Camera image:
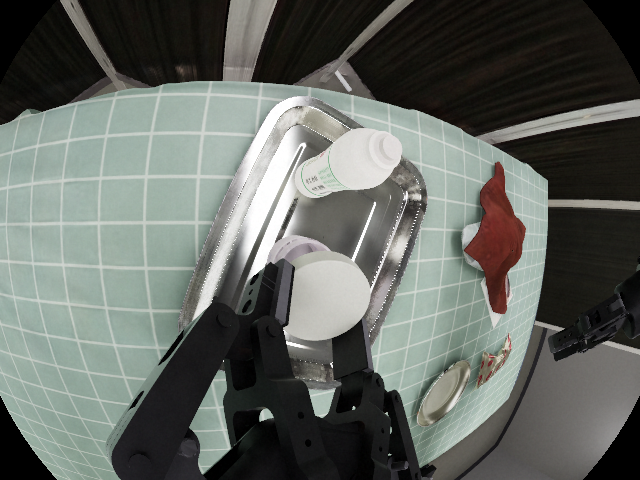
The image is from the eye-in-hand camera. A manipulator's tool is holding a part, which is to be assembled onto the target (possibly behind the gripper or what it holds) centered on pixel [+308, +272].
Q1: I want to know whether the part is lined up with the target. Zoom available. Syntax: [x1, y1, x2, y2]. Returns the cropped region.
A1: [220, 190, 420, 390]
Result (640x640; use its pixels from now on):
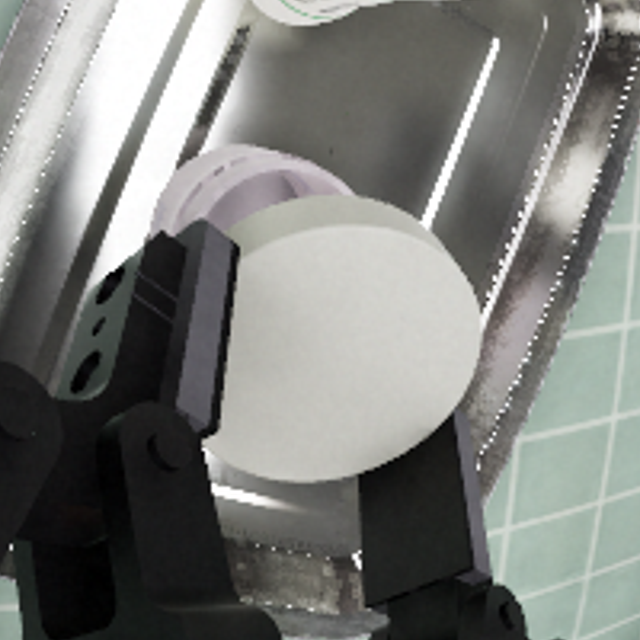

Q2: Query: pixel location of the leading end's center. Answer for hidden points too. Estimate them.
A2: [318, 330]

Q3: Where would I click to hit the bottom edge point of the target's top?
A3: [283, 359]

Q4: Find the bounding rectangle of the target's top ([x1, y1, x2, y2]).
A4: [182, 161, 375, 358]

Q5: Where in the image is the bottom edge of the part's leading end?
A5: [309, 441]

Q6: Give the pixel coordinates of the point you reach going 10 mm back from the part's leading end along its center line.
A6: [330, 364]

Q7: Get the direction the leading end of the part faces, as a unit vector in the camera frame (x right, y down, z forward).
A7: [-0.21, -0.37, 0.90]

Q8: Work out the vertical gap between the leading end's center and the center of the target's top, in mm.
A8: 38.8 mm

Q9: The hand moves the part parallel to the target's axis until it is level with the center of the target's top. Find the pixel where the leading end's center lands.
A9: [253, 281]

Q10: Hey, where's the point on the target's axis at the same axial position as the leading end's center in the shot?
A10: [354, 306]

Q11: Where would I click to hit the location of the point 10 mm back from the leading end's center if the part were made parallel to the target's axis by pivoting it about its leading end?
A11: [340, 347]

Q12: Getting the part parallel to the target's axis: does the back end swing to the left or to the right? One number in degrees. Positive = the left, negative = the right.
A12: -8

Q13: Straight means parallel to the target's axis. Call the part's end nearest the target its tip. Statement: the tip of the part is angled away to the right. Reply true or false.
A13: true

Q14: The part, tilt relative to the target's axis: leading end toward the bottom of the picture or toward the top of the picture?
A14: Up

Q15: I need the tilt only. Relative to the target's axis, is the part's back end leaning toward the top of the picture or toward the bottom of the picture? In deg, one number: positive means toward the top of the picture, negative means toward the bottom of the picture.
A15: -17

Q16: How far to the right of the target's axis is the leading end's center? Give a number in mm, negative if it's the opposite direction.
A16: -6.9

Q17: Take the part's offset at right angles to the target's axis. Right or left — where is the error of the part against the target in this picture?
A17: Left

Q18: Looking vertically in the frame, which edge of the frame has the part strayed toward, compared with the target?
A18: The bottom edge

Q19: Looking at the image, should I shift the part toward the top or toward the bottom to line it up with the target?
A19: Shift it toward the top of the image.
